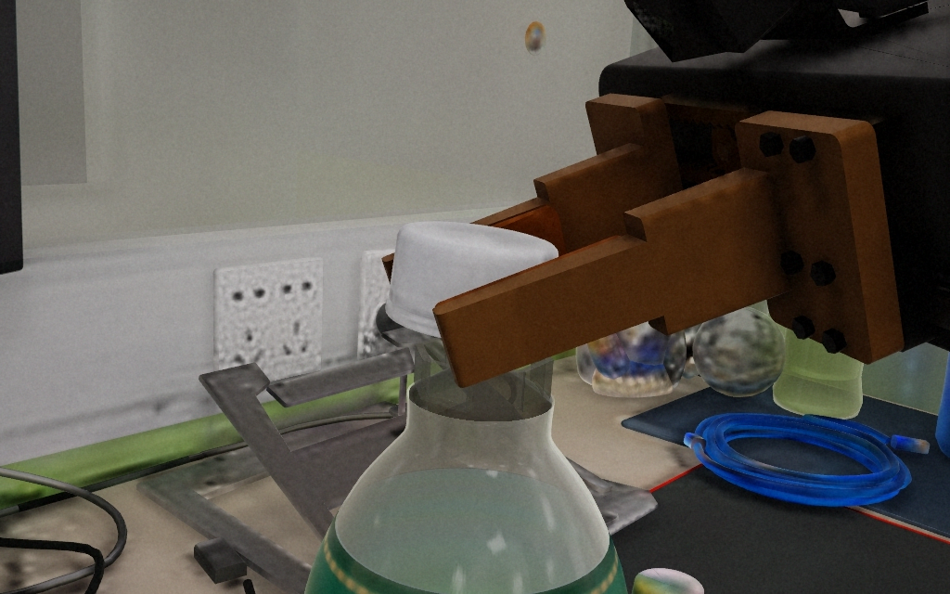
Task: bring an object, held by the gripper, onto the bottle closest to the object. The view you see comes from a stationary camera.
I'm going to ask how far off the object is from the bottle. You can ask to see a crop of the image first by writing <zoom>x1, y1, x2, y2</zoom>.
<zoom>350, 160, 670, 480</zoom>
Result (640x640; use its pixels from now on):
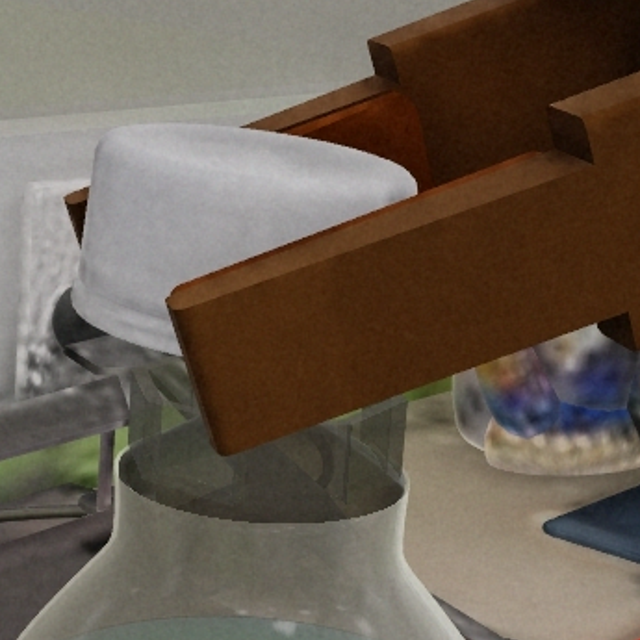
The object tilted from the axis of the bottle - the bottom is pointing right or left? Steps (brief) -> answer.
Bottom at (235, 322)
10 mm back along its center line: (250, 216)
If it were straight, that would be at (241, 216)
The difference has a component of 8.3 px right
At about 11.04 px/mm, that's 8.3 / 11.04 = 0.8 mm
Its upper end leans asin(0.8 / 10) = 5° that way, so its bottom points left
Final answer: left
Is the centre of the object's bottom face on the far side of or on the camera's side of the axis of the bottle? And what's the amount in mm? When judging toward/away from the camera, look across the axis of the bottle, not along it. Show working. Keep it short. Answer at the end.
Bottom at (235, 322), bottle at (267, 384)
Gap along the axis ≈ 4.2 mm
Pushed straight on, it lands at (232, 367)
Its miss has a component of 15.3 px away from the camera
Scale that way ≈ 3.11 px/mm
Offset = 15.3 / 3.11 = 4.9 mm
Final answer: far side, 4.9 mm
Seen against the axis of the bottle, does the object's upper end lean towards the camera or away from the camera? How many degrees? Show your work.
Bottom at (235, 322)
10 mm back along its center line: (250, 216)
If it were straight, that would be at (241, 216)
The difference has a component of 0.2 px away from the camera
At about 2.22 px/mm, that's 0.2 / 2.22 = 0.1 mm
Its upper end leans asin(0.1 / 10) = 1° that way, so its bottom points towards the camera
Final answer: away, 1°
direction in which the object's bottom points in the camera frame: [-0.13, 0.97, 0.22]
